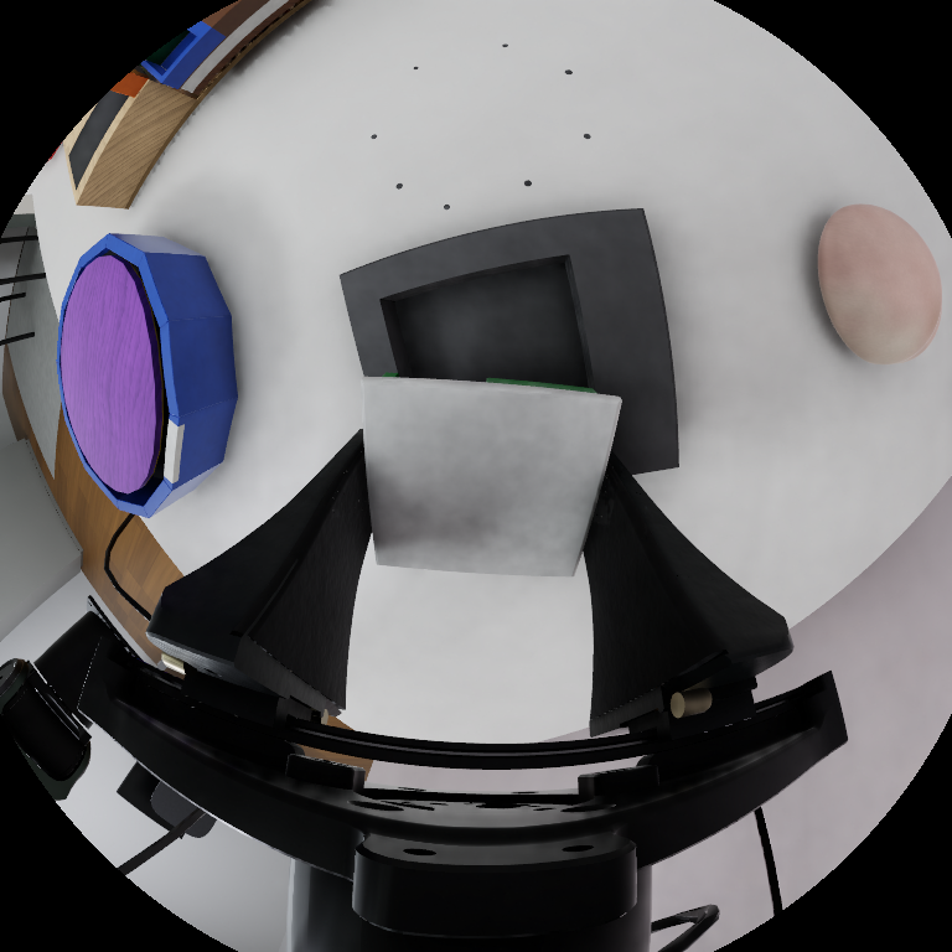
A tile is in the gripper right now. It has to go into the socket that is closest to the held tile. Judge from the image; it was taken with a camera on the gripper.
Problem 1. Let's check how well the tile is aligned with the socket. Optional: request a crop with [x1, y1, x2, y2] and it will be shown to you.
[320, 190, 860, 730]
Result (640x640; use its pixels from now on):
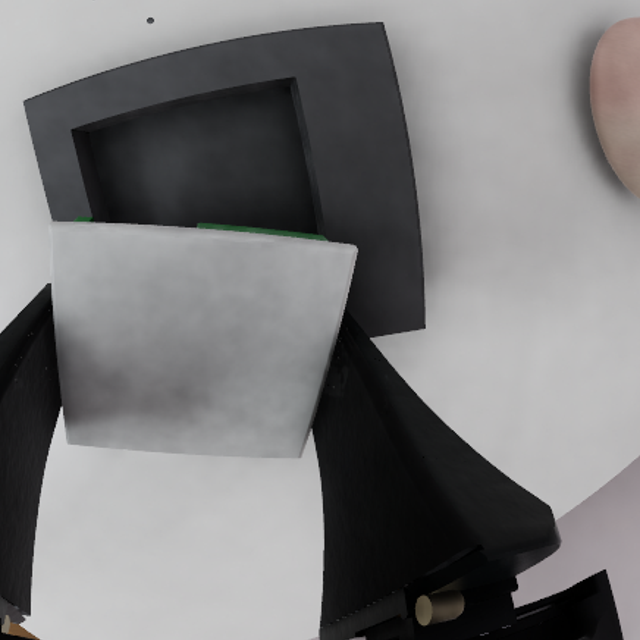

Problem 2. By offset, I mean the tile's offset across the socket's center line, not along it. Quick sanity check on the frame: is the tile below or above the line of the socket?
Below

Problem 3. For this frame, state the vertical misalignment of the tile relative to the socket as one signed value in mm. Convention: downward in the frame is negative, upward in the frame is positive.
-30.5 mm

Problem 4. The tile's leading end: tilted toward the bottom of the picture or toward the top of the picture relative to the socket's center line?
Up

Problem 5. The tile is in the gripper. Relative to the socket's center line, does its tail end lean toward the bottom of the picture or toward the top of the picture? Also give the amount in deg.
7° down

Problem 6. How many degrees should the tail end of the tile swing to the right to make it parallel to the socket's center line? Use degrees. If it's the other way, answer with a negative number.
-7

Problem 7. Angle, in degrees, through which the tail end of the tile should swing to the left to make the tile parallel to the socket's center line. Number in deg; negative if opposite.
7

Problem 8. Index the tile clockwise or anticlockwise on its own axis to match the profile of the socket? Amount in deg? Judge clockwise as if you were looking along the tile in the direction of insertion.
17° anticlockwise

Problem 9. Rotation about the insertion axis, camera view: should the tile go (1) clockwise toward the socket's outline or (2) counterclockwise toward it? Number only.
2

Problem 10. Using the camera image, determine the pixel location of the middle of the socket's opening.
[199, 187]

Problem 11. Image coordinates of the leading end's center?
[194, 313]

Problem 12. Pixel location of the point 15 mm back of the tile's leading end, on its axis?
[194, 343]

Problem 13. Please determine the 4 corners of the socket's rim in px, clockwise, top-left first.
[70, 129], [295, 76], [329, 258], [113, 296]

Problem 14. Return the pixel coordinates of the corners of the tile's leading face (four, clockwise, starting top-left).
[77, 216], [323, 235], [289, 394], [83, 381]

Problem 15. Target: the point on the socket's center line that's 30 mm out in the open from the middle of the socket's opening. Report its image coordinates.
[182, 195]

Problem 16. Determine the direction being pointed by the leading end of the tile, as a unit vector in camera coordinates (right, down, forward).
[0.02, -0.49, 0.87]

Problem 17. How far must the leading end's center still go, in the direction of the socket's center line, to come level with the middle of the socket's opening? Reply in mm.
Unclear when looking along the axis: probably 6 to 18 mm. A look from the side would settle it.

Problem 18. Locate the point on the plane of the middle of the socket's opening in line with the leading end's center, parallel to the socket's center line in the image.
[197, 302]

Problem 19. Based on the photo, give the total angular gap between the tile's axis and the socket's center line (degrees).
9
